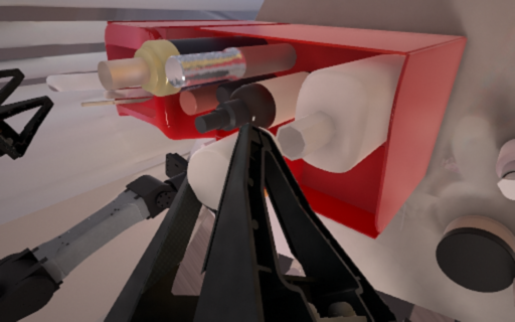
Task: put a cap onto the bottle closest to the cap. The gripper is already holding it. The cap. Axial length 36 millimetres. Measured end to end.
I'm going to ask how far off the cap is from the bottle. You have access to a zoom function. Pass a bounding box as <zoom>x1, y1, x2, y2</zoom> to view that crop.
<zoom>120, 30, 310, 220</zoom>
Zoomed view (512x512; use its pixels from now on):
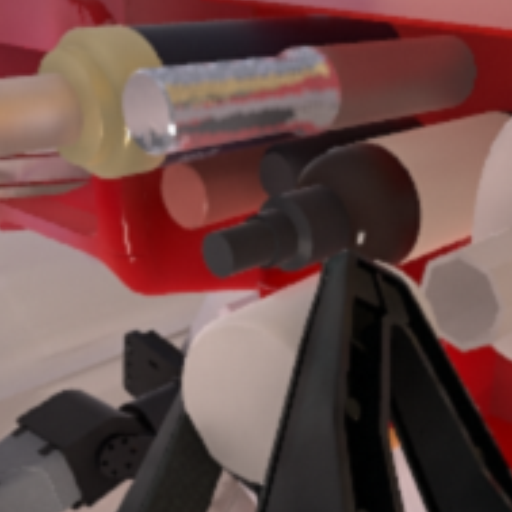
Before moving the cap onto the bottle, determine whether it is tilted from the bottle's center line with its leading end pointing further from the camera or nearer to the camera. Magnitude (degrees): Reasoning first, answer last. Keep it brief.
If it were straight, the cap would be seen about 45° from end-on
It's seen about 32° from end-on
Its tail end leans 45 - 32 = 13° nearer to the camera, so its leading end points further from the camera
So: further, 13°
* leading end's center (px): (369, 332)
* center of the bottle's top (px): (460, 301)
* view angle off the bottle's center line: 39°
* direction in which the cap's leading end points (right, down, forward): [0.45, -0.30, 0.84]
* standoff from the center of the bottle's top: 28.1 mm
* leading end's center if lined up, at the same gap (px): (369, 347)
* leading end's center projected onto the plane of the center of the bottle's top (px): (460, 288)
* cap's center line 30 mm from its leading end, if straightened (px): (240, 395)
